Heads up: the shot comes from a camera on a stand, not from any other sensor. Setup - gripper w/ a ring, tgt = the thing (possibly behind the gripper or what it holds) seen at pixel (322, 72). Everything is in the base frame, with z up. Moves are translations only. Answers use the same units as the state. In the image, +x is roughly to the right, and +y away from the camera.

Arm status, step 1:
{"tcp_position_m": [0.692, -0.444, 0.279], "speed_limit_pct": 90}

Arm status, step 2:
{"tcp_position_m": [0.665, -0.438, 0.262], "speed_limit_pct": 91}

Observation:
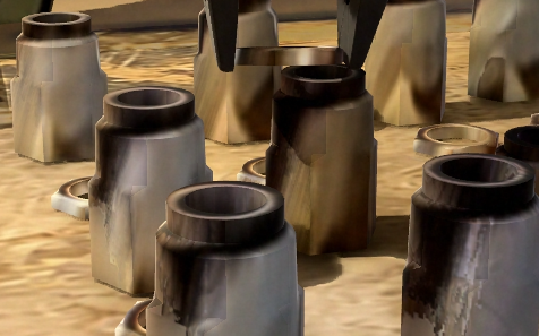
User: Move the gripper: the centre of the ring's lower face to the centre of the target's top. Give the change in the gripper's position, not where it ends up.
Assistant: [0.010, 0.007, -0.004]
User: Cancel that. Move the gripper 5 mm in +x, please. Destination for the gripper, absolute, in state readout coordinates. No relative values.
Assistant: [0.670, -0.438, 0.262]
